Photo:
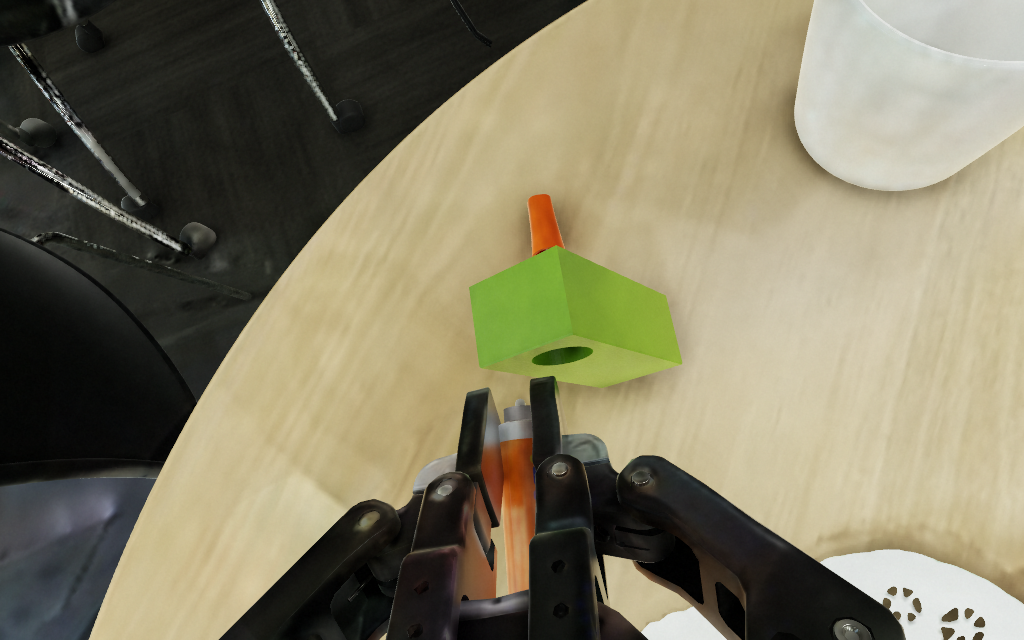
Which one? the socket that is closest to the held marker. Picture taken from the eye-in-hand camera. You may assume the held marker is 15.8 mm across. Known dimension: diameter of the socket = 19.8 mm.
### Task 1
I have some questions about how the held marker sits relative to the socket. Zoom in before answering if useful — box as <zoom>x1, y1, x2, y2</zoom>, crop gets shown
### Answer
<zoom>370, 330, 650, 610</zoom>
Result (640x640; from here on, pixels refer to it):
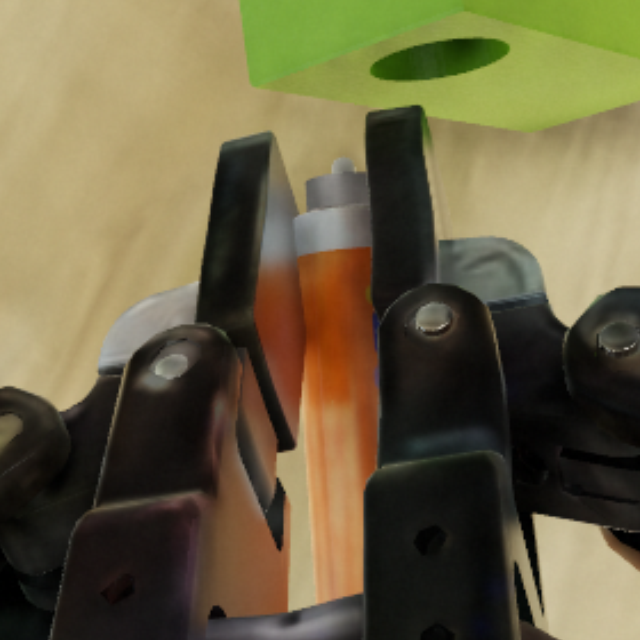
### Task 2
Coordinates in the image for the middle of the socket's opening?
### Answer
[439, 60]
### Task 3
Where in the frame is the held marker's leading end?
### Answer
[342, 156]
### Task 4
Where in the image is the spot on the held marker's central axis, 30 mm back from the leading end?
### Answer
[361, 383]
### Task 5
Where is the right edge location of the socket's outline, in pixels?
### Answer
[510, 49]
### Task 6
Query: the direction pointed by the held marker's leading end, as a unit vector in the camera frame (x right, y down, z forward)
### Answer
[-0.08, -0.94, 0.32]
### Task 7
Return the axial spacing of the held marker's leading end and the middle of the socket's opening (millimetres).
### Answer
11.1 mm
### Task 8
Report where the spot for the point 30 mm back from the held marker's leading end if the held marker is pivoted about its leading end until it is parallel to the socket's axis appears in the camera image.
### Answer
[376, 382]
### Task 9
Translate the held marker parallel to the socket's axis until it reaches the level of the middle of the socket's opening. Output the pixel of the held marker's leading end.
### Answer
[330, 79]
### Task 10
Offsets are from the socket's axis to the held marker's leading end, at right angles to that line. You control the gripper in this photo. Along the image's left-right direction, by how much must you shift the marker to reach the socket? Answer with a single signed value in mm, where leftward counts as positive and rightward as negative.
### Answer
-15.4 mm
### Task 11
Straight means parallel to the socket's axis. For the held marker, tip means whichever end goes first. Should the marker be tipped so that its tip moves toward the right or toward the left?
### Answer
Its tip should move toward the left.
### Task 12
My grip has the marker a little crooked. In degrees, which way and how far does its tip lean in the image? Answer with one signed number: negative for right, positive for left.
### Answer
-4°
